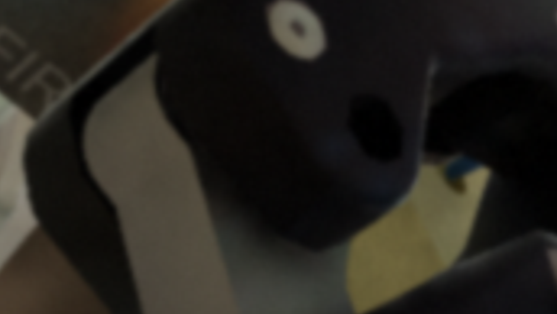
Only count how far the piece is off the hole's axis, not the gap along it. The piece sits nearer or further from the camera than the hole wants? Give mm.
Nearer, 6.0 mm.
